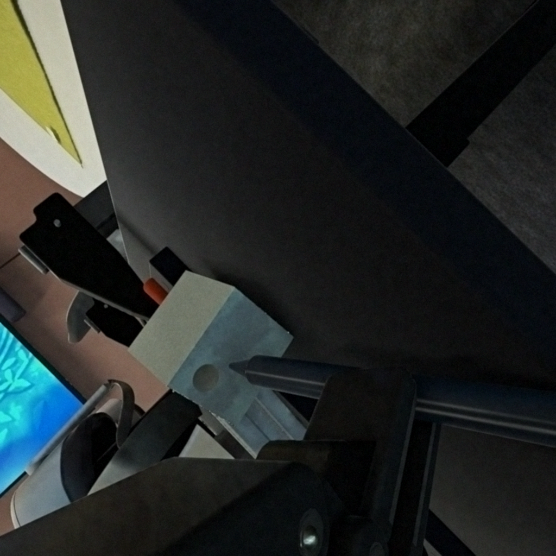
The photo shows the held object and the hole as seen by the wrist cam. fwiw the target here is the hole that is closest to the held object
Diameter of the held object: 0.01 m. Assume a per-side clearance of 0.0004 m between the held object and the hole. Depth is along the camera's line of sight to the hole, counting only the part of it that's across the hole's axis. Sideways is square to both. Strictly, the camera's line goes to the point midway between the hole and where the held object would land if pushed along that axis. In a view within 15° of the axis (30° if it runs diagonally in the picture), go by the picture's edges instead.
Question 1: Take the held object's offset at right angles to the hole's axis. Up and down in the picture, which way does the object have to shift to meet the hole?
Down
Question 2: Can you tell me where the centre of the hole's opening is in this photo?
(206, 378)
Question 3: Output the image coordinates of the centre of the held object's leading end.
(230, 365)
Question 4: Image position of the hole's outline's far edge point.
(215, 384)
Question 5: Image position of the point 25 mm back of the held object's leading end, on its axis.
(280, 373)
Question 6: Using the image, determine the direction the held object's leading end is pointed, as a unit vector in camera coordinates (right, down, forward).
[-0.69, 0.04, 0.73]
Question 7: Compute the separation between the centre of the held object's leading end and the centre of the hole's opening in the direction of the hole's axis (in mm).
15 mm
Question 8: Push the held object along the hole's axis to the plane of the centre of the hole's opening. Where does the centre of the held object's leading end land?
(210, 353)
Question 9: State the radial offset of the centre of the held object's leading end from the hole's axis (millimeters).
9 mm
